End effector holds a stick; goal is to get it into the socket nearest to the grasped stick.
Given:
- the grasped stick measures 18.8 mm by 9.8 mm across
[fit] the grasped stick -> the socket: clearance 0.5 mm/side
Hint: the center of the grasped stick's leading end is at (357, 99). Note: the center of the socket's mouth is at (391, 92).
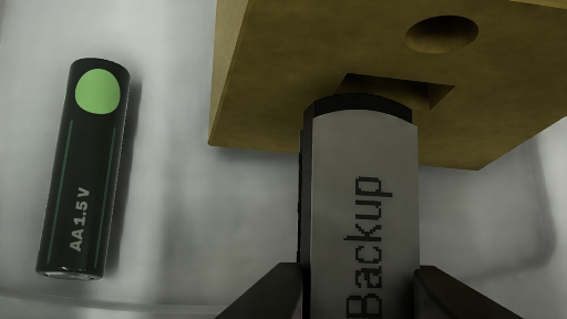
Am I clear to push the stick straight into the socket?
Not yet. Swing the stick's tail end 8° to the near side, pivoting on its leading end. Move the stick 6 mm right. Then slide it straight in.

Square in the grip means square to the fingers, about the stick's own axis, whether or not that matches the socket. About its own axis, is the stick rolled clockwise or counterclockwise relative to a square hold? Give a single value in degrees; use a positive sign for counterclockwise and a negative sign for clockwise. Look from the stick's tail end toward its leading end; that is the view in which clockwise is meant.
-15

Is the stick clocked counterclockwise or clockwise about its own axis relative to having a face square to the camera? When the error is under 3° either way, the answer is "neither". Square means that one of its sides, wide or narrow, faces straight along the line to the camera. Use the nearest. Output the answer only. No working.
Clockwise
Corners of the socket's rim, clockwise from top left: (347, 72), (456, 85), (429, 110), (329, 99)
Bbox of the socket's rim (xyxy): [329, 72, 456, 110]
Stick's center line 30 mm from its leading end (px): (357, 268)
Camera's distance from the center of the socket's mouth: 11.4 cm
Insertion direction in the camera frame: [0.02, -0.94, 0.34]
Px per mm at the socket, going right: 5.7

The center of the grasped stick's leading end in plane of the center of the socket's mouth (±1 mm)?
Yes
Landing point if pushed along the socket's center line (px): (357, 94)
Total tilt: 8°
